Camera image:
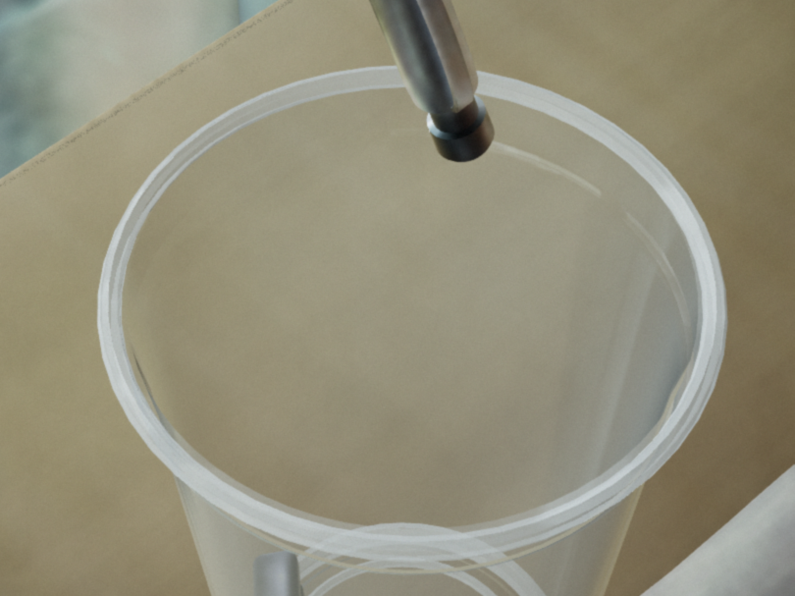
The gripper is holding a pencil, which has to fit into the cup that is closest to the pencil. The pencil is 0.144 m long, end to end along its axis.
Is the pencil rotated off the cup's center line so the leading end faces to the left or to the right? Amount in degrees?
Right, 16 degrees

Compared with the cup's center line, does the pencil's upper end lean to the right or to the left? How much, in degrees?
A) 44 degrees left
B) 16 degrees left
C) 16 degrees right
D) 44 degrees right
B

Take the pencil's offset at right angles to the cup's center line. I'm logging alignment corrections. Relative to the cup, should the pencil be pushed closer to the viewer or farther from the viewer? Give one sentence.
It should be pushed closer to the viewer.

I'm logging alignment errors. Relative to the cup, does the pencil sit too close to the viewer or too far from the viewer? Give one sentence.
It sits too far from the viewer.

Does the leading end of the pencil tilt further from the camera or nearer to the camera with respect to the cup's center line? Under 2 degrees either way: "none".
Further
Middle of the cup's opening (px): [410, 284]
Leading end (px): [466, 141]
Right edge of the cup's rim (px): [702, 293]
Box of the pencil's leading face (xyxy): [436, 117, 495, 165]
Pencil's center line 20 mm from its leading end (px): [428, 46]
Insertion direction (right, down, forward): [0.03, 0.62, 0.78]
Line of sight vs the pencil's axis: 42 degrees

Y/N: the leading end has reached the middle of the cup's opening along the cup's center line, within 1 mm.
No
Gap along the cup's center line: 30.2 mm
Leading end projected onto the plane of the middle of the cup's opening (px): [459, 280]
